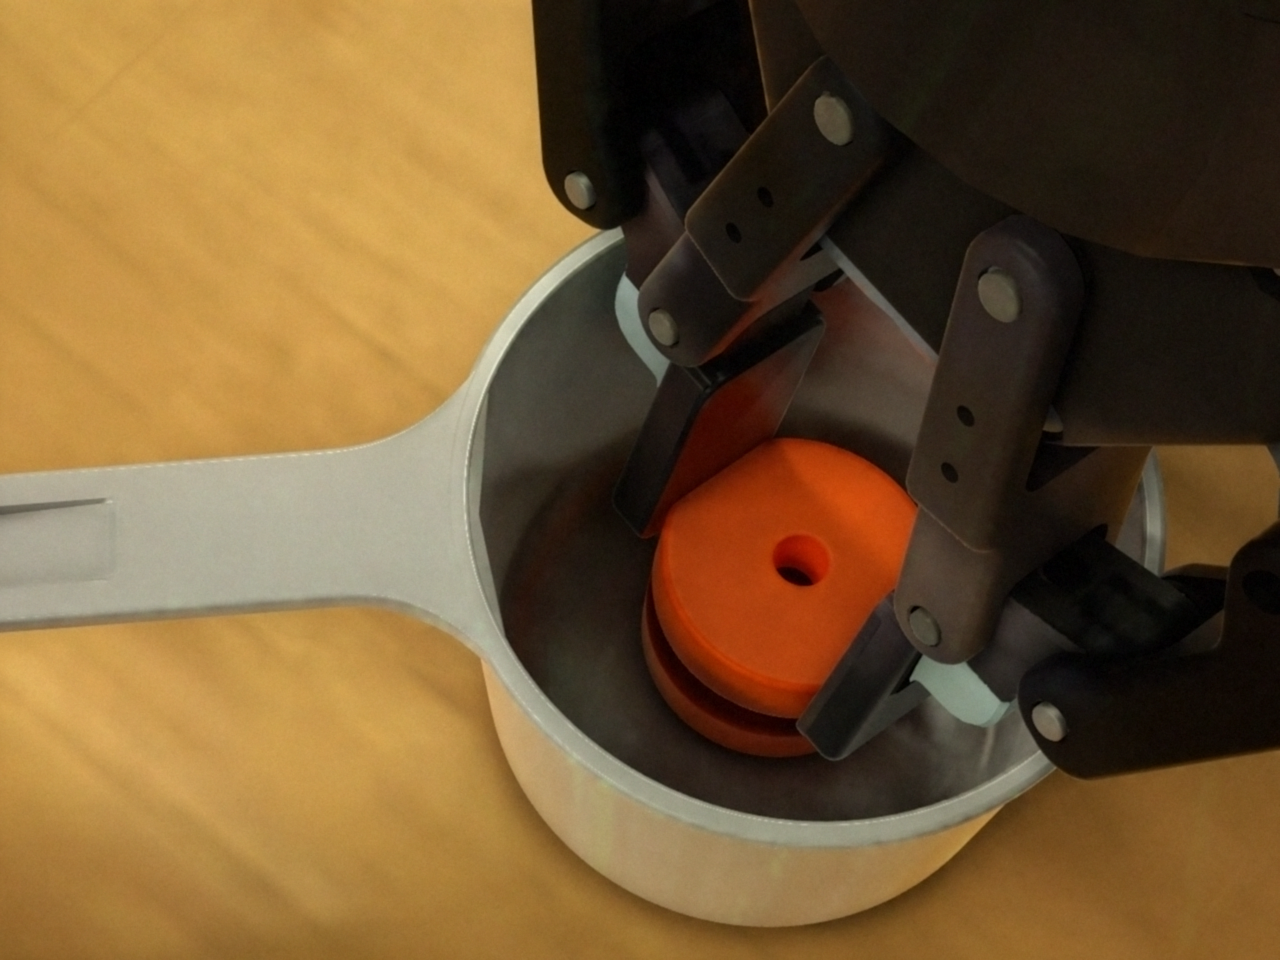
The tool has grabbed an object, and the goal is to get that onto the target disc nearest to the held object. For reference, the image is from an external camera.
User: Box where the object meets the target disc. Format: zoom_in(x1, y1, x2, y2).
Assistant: zoom_in(450, 320, 1020, 890)
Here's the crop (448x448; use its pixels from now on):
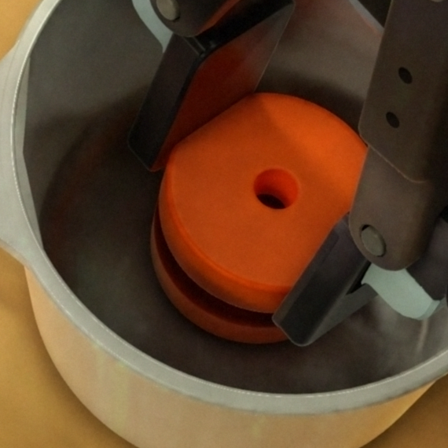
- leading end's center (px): [265, 214]
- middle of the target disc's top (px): [260, 225]
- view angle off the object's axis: 27°
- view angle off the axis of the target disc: 23°
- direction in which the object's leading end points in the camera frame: [-0.13, 0.46, 0.88]

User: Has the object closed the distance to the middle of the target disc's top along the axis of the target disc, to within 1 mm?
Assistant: no
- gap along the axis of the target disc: 6 mm
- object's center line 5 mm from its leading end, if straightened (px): [268, 203]
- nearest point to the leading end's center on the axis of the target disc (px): [264, 212]
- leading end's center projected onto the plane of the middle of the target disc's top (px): [262, 226]

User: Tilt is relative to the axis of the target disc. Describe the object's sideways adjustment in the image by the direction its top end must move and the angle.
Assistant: Left, 3°

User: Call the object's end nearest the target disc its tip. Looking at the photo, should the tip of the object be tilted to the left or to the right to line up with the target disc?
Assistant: To the right.

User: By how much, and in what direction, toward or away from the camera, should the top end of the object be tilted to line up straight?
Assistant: 4° toward the camera

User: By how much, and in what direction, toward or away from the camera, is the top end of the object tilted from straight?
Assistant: 4° away from the camera

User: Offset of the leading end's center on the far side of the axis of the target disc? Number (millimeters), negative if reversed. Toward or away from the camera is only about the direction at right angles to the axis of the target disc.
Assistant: 0

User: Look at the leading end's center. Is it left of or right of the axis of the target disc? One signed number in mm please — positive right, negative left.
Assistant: 0
